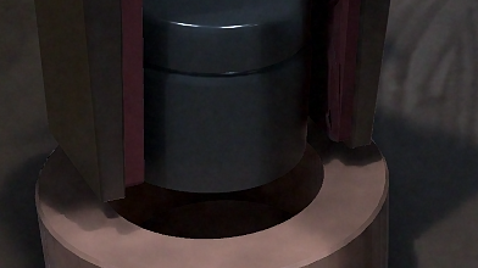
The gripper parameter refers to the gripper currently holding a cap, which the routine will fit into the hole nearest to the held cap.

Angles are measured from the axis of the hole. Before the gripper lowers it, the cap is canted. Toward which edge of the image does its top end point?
Right
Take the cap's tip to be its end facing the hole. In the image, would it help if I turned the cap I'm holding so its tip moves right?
Yes
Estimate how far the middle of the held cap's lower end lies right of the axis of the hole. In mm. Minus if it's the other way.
-1
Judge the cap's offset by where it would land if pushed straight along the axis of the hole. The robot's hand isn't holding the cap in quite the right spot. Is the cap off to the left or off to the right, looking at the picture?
It's off to the left.
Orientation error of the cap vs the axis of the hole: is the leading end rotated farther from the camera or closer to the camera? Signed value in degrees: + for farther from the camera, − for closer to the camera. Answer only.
-1
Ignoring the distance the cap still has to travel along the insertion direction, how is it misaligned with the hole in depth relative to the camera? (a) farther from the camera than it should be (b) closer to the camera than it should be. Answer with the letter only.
a
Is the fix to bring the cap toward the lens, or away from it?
Toward the lens, 4 mm.
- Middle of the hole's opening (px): [213, 174]
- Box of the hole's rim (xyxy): [102, 117, 323, 239]
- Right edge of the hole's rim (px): [323, 167]
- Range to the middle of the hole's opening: 24.0 cm
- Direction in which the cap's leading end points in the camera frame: [-0.10, 0.81, 0.57]
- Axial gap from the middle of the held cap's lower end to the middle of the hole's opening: 4 mm
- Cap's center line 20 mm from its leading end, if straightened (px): [196, 20]
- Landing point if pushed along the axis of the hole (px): [206, 160]
